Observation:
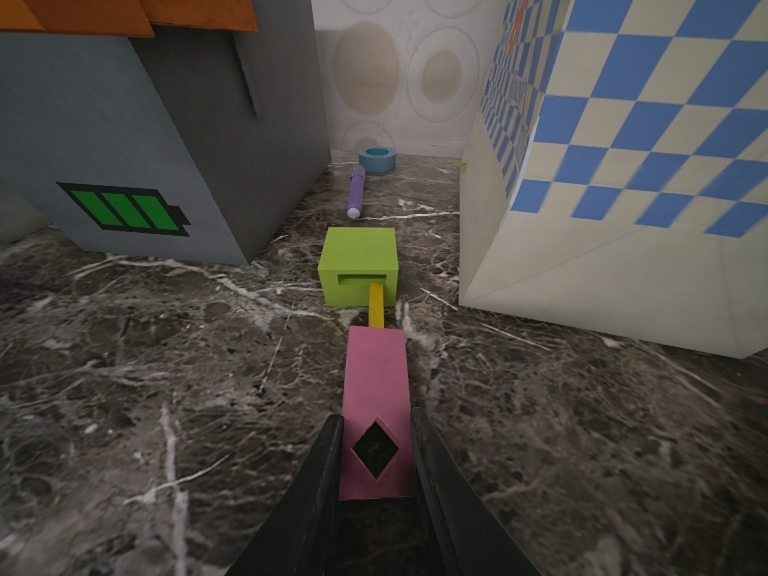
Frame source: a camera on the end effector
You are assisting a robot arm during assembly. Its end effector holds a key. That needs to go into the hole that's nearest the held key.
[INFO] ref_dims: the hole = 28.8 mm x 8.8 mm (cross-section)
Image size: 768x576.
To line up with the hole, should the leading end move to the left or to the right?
Left
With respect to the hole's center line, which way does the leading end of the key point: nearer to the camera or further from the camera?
Nearer
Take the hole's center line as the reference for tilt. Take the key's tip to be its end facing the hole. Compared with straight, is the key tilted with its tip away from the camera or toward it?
It's tilted with its tip toward the camera.
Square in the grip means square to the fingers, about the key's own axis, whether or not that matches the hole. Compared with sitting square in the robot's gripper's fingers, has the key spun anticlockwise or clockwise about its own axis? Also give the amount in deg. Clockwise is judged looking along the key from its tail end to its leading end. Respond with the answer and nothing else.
Clockwise, 12°
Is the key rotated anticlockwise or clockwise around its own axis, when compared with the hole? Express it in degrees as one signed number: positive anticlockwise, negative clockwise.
-11
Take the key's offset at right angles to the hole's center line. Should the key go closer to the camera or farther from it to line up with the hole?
Closer
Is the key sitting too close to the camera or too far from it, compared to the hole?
Too far
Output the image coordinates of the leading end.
(376, 283)
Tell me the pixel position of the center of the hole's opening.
(362, 279)
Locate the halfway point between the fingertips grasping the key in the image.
(375, 424)
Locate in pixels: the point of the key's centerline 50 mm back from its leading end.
(376, 367)
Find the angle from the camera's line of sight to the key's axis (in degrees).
52°
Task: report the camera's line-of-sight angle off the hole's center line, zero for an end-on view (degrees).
45°
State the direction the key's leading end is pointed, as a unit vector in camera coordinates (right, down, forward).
[-0.02, -0.80, 0.61]
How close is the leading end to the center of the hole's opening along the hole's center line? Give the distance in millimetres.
0.8 mm
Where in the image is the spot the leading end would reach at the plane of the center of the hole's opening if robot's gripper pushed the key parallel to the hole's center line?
(376, 282)
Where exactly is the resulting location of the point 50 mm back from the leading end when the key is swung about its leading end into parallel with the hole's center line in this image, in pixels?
(375, 363)
